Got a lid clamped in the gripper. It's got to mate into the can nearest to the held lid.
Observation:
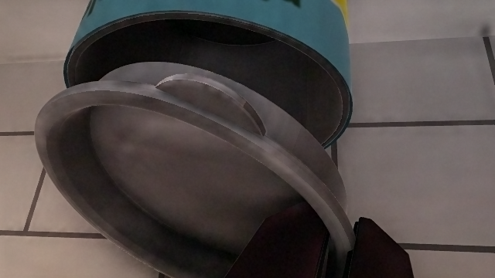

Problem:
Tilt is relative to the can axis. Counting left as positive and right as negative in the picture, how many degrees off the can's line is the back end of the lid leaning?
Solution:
18.0°

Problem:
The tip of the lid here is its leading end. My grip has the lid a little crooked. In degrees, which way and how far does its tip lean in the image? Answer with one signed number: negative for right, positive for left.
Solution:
-18.0°

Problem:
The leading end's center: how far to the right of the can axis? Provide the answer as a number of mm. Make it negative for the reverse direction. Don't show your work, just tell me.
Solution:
2

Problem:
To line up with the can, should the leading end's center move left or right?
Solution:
left

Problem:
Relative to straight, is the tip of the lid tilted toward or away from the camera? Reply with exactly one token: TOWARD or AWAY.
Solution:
AWAY

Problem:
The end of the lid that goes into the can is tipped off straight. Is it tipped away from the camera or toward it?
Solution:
away

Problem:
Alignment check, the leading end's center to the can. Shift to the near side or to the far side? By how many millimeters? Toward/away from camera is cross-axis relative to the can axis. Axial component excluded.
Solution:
0 mm

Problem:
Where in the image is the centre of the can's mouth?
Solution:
(209, 114)

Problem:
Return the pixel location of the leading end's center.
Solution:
(208, 177)

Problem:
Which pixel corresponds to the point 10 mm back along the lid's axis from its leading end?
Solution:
(187, 215)

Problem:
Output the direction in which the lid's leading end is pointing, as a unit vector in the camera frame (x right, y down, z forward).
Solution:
[0.35, -0.69, 0.63]

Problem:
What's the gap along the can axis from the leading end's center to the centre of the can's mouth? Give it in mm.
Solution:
15 mm

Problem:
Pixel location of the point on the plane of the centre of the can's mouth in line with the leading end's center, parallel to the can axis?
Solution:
(216, 116)
